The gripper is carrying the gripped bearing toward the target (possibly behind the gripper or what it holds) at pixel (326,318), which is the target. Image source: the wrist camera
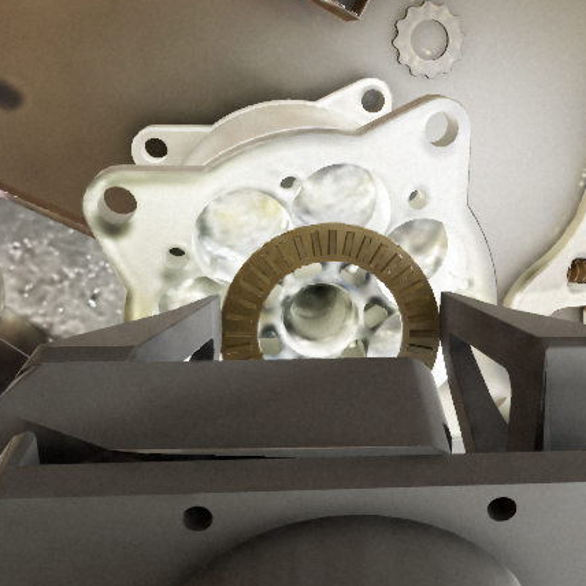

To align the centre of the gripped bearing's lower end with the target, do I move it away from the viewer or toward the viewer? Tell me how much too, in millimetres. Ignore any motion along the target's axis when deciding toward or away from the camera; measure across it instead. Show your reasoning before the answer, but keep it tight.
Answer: Leading end at (330, 330), target at (326, 318)
Gap along the axis ≈ 9.6 mm
Pushed straight on, it lands at (325, 316)
Its miss has a component of 1.5 px toward the viewer
Scale that way ≈ 2.93 px/mm
Offset = 1.5 / 2.93 = 0.5 mm
Answer: away, 0.5 mm
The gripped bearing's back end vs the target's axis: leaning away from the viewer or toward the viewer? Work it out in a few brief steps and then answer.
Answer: Leading end at (330, 330)
10 mm back along its center line: (330, 342)
If it were straight, that would be at (335, 345)
The difference has a component of 4.4 px toward the viewer
At about 3.21 px/mm, that's 4.4 / 3.21 = 1.4 mm
Its back end leans asin(1.4 / 10) = 8° that way, so its leading end points away from the viewer
Answer: toward
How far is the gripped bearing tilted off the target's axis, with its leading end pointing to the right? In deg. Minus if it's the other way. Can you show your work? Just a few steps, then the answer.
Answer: Leading end at (330, 330)
10 mm back along its center line: (330, 342)
If it were straight, that would be at (335, 345)
The difference has a component of 3.5 px to the left
At about 3.53 px/mm, that's 3.5 / 3.53 = 1.0 mm
Its back end leans asin(1.0 / 10) = 6° that way, so its leading end points to the right
Answer: 6
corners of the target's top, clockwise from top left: (69, 181), (479, 86), (534, 428), (178, 539)
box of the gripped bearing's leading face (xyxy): [219, 221, 439, 436]
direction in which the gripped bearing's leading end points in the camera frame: [-0.04, -0.08, 1.00]
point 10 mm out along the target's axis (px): (331, 332)
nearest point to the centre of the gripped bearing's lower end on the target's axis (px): (331, 331)
